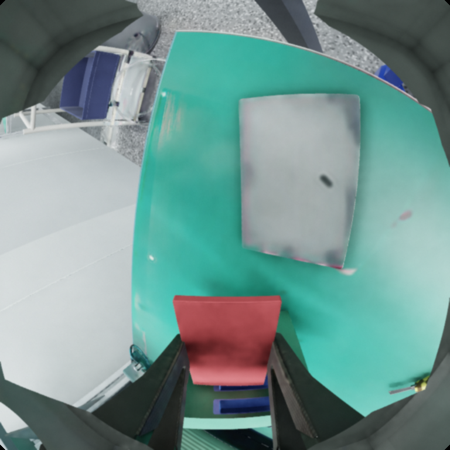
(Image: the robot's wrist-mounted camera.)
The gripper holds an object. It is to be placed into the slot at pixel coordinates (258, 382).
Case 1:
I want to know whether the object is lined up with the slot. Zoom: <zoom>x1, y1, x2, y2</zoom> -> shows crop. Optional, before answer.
<zoom>100, 210, 340, 450</zoom>
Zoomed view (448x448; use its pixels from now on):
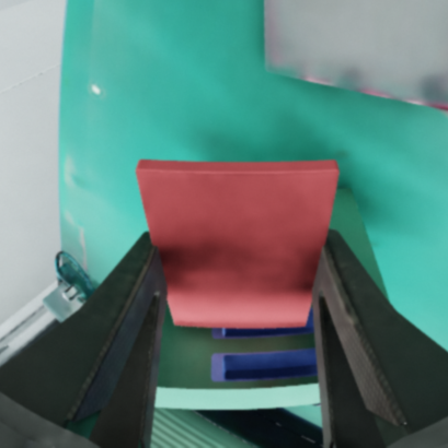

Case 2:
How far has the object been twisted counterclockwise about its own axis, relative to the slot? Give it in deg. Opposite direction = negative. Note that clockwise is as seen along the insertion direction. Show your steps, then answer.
Across its leading end, its midline runs from [174, 320] to [305, 322]
Matched to the slot, that would run from [174, 323] to [305, 319]
So it's rolled about 3° clockwise
Answer: -3

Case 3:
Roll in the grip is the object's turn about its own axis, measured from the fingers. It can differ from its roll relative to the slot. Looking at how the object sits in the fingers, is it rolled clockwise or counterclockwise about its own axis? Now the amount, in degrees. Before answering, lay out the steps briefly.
Across its leading end, its midline runs from [174, 320] to [305, 322]
Square in the fingers, that would run from [174, 321] to [305, 321]
So it's rolled about 1° clockwise
Answer: 1 degree clockwise

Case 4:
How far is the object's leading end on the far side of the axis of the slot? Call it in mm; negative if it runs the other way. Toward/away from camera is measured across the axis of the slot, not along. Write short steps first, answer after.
Leading end at [239, 323], slot at [295, 321]
Gap along the axis ≈ 0.7 mm
Pushed straight in, it lands at [239, 324]
Its miss has a component of 5.7 px towards the camera
Scale that way ≈ 2.67 px/mm
Offset = 5.7 / 2.67 = 2.1 mm
Answer: -2.1
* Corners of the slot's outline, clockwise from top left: [222, 314], [361, 302], [367, 323], [222, 337]
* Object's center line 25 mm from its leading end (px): [239, 283]
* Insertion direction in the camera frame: [0.02, 0.93, 0.37]
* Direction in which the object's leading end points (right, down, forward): [0.02, 0.93, 0.37]
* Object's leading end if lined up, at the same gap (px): [295, 321]
